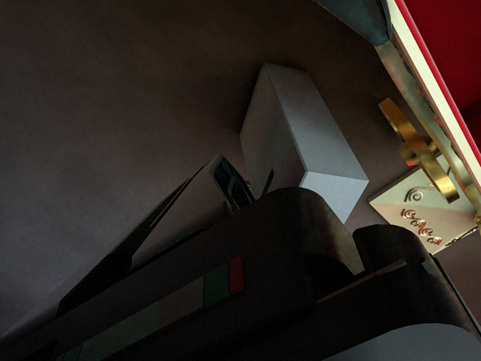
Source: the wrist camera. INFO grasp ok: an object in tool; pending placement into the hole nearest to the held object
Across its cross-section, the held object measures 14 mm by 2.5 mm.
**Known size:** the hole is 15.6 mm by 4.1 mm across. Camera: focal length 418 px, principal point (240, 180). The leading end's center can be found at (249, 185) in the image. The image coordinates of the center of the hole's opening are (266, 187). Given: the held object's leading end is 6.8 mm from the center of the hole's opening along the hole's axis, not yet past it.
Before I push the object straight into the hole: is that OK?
Not yet. Swing the object's rear end 6 degrees toward the top of the picture and 13 degrees to the far side, pivoting on its leading end. Roll it 11 degrees counterclockwise, as seen from its rear end. Then guide it straight in.

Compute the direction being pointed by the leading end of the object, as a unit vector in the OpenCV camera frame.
[0.88, 0.02, 0.47]

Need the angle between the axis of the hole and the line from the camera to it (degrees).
71

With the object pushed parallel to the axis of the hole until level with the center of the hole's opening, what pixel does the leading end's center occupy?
(266, 187)
